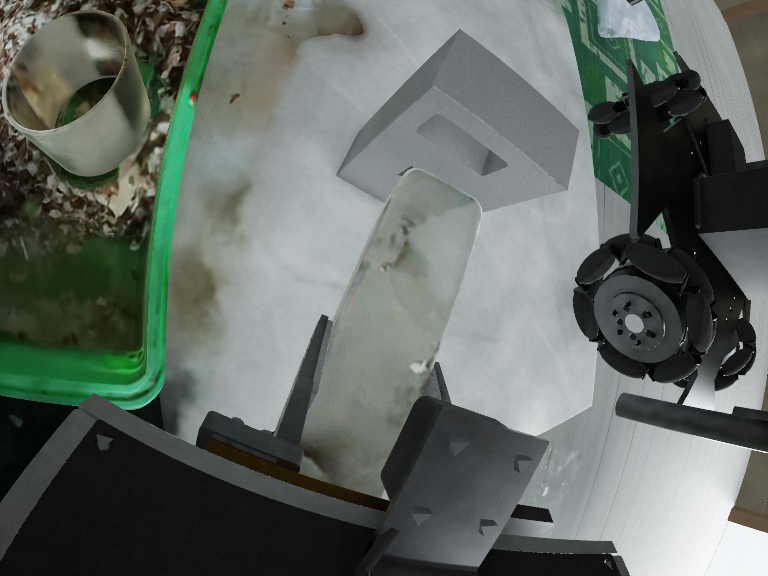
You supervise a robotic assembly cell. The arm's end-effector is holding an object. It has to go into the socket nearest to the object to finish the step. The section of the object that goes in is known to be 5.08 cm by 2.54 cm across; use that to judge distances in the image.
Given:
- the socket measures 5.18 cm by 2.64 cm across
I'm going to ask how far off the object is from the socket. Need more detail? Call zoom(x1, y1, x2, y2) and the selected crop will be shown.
zoom(140, 50, 600, 510)
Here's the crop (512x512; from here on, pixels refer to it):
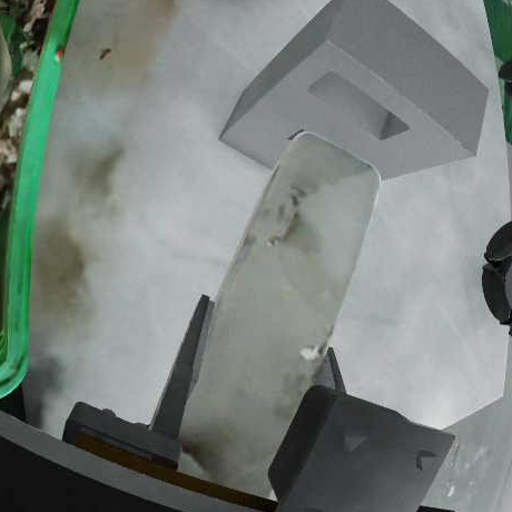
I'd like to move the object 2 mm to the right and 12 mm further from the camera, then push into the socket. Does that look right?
No. That move goes the wrong way. Swing the object's back end 7.1° further from the camera, pivoting on its leading end. Roll it 10.1° clockwise, as seen from its back end. Shift the object 2 mm to the right and 12 mm nearer to the camera. Then slide it straight in.
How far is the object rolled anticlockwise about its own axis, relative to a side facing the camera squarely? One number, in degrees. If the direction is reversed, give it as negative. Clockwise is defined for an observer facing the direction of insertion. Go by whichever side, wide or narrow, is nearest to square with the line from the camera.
-14.0
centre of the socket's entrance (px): (358, 107)
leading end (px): (334, 157)
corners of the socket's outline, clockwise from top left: (304, 89), (331, 69), (412, 128), (381, 140)
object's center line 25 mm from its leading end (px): (319, 198)
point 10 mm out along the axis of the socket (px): (352, 123)
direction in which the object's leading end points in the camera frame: [0.36, -0.89, 0.28]
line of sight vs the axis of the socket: 56.4°
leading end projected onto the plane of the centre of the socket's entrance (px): (349, 118)
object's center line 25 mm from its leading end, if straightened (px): (317, 200)
